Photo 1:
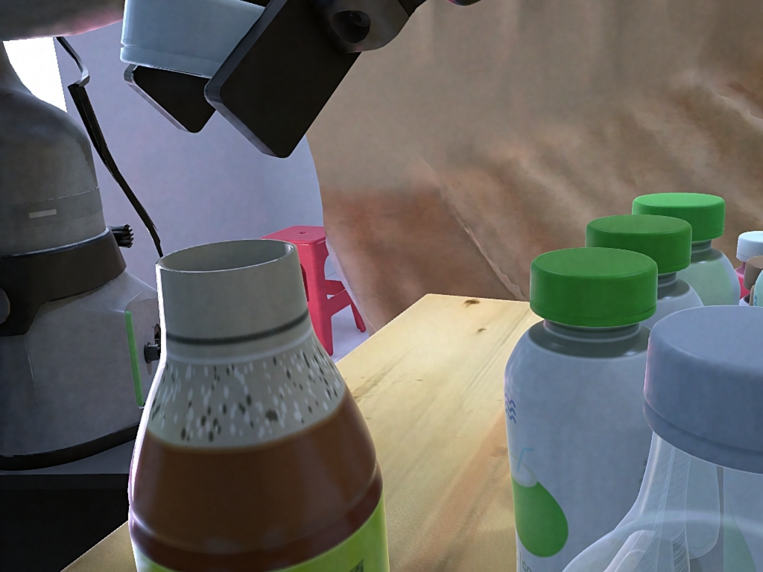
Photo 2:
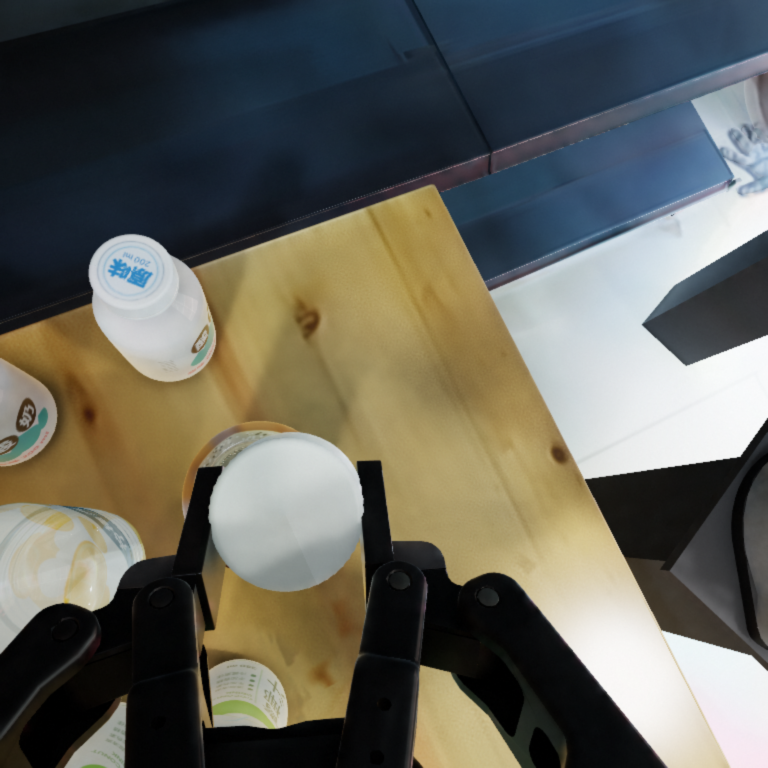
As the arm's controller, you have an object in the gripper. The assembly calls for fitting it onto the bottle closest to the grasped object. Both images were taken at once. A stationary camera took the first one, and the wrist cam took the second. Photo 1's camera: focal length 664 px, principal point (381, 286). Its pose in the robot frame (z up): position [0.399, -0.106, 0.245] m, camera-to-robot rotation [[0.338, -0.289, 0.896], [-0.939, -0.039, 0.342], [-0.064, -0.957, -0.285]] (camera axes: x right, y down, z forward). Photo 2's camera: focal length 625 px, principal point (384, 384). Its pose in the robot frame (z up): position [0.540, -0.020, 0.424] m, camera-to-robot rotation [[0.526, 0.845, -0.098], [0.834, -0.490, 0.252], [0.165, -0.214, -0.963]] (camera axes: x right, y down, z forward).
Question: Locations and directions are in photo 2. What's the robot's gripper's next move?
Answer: Swing the object's top 6 degrees right and 12 degrees up in the image, pivoting on its leading end. Move the object 11.5 mm left and 6.4 mm up in the image. Then guide it straight on.

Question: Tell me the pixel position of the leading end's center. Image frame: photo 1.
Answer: (209, 77)

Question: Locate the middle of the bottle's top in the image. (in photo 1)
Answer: (227, 254)

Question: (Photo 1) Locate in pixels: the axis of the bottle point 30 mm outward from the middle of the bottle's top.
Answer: (209, 121)

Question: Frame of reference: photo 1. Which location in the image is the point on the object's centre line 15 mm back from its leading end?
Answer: (216, 9)

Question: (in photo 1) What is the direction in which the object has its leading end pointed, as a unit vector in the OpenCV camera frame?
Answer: [-0.17, 0.96, 0.24]

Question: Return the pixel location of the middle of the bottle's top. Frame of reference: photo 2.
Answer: (254, 487)

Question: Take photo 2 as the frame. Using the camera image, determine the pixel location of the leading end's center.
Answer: (292, 503)

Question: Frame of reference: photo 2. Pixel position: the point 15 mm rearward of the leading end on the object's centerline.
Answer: (286, 514)

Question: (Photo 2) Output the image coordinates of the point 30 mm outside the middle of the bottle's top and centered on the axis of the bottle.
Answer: (251, 481)

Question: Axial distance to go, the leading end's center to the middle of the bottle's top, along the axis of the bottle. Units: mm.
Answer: 39.4 mm

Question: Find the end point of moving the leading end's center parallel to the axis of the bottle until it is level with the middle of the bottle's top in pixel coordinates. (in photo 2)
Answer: (289, 507)

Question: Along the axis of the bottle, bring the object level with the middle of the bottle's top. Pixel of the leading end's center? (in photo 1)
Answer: (231, 242)

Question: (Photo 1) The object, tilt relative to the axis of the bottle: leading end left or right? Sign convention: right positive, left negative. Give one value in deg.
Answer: -14
